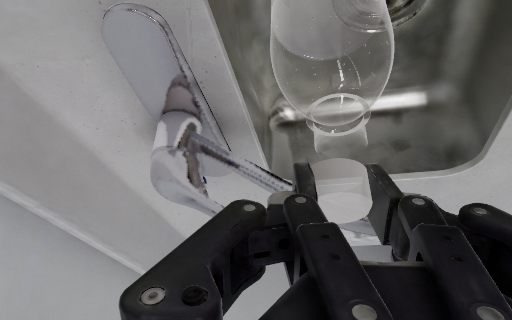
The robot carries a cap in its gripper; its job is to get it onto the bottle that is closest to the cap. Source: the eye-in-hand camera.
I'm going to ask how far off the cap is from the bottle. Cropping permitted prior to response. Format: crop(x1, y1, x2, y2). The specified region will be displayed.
crop(240, 50, 400, 210)
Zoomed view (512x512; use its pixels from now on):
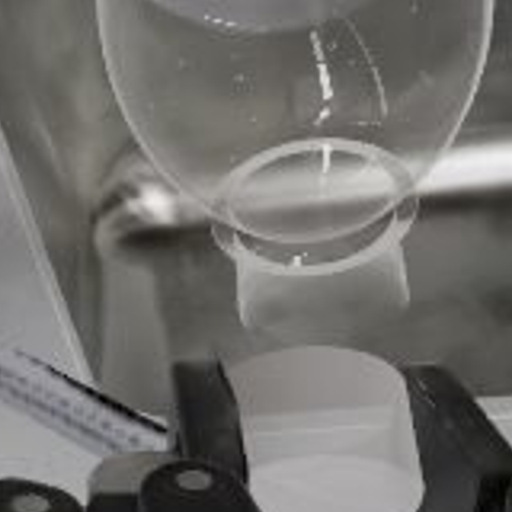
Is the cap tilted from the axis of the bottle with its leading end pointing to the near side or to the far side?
far side
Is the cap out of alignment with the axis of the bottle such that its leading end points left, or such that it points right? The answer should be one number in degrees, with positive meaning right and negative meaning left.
-0.8
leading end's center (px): (304, 404)
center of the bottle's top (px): (313, 218)
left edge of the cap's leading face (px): (204, 414)
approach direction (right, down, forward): [0.03, -0.84, 0.54]
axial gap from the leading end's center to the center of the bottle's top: 34.5 mm
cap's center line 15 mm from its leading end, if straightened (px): (313, 497)
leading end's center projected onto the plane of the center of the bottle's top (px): (286, 222)
